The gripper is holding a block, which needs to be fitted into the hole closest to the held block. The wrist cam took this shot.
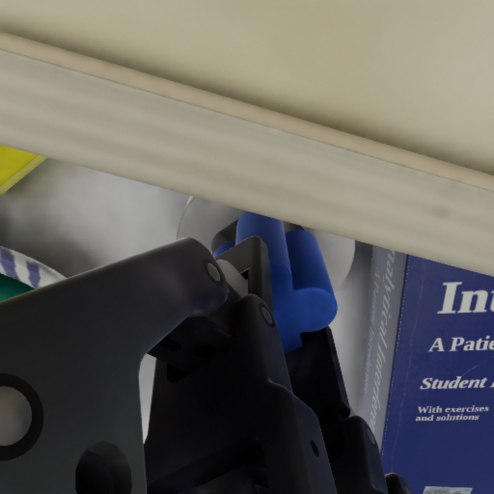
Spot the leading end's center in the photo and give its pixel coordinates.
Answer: (265, 254)

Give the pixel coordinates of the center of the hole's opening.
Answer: (265, 251)

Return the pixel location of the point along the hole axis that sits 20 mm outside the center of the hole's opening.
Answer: (265, 277)

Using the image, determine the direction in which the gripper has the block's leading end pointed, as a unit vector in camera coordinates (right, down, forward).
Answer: [0.01, -0.48, 0.88]

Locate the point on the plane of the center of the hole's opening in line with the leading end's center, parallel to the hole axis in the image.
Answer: (265, 250)

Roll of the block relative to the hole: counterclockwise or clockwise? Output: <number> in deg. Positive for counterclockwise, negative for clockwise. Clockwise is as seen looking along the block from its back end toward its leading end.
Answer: +19

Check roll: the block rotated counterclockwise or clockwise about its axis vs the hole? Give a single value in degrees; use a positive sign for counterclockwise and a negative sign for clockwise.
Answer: +19

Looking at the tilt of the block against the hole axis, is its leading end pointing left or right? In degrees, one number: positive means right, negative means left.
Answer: -1
